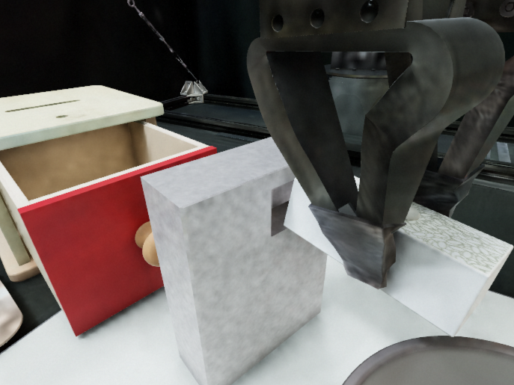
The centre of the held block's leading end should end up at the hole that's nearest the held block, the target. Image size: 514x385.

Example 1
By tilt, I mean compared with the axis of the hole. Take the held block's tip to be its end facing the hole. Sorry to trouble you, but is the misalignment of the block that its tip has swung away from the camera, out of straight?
No
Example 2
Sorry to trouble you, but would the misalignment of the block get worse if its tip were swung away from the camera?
No
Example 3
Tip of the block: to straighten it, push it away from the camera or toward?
Away
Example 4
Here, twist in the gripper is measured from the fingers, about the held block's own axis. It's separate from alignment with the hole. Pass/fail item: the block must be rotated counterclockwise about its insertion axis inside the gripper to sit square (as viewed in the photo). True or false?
True
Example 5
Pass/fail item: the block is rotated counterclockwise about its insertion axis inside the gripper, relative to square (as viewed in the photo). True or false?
False
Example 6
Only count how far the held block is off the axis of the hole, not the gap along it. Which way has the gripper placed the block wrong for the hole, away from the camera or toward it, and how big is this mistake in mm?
Away from the camera, 6.2 mm.
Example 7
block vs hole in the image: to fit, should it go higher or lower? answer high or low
low
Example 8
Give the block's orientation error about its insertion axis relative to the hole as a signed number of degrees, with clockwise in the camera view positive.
11.7°
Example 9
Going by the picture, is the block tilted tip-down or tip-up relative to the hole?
tip-up
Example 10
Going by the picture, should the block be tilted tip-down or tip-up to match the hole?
tip-down
